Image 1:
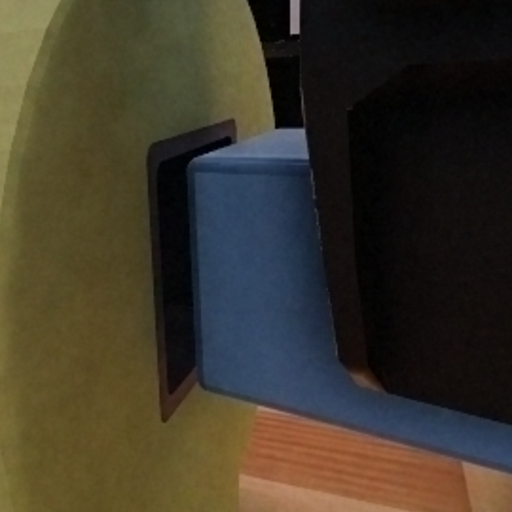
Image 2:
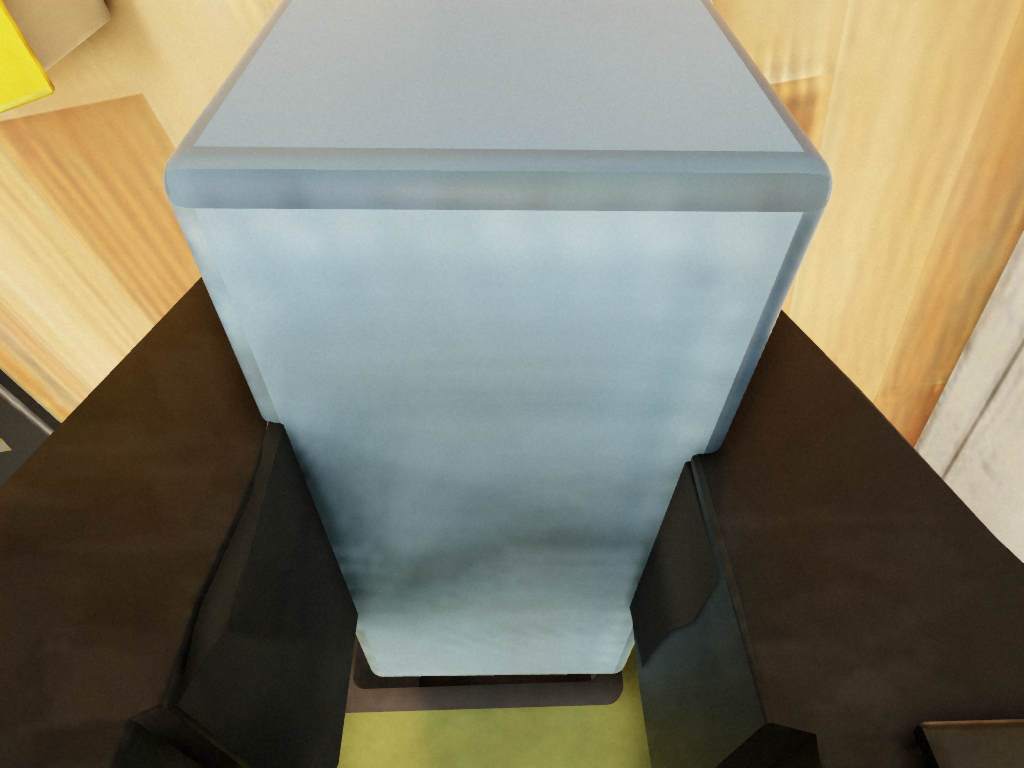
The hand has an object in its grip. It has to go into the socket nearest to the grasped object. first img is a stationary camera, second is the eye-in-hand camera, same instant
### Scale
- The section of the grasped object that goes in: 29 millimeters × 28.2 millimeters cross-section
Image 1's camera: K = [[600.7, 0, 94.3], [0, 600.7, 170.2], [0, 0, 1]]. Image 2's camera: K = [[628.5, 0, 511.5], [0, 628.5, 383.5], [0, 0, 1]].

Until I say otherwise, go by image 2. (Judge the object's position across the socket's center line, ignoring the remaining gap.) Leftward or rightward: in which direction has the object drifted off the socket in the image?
Rightward
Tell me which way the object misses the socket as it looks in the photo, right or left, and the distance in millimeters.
Right, 2.6 millimeters
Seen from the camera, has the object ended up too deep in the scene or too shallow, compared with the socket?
Too shallow
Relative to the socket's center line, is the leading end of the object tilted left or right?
Left
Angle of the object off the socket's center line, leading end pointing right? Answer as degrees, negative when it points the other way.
-6.3
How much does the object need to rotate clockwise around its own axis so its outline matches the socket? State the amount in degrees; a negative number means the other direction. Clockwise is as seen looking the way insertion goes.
0.9
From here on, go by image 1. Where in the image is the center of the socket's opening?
(203, 251)
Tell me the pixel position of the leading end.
(236, 246)
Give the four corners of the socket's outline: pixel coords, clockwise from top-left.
(155, 163), (231, 134), (237, 313), (168, 399)
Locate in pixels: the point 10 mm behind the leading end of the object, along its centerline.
(311, 255)
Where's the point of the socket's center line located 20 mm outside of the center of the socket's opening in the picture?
(352, 264)
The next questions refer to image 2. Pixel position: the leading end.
(498, 559)
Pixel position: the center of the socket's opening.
(478, 565)
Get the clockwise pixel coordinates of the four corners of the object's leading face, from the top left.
(397, 465), (596, 465), (625, 678), (370, 681)
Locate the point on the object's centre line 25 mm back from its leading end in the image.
(500, 435)
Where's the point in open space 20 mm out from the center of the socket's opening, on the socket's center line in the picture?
(455, 482)
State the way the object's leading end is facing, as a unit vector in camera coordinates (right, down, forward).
[-0.02, 0.68, 0.73]
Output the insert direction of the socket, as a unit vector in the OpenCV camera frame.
[0.09, 0.67, 0.73]
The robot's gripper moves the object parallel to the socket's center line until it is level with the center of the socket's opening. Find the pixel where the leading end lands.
(502, 579)
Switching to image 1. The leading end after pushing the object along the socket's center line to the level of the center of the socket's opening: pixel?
(195, 242)
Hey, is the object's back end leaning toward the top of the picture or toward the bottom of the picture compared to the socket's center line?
Down
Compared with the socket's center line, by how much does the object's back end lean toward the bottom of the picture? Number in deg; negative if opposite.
2.2
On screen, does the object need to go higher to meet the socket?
No
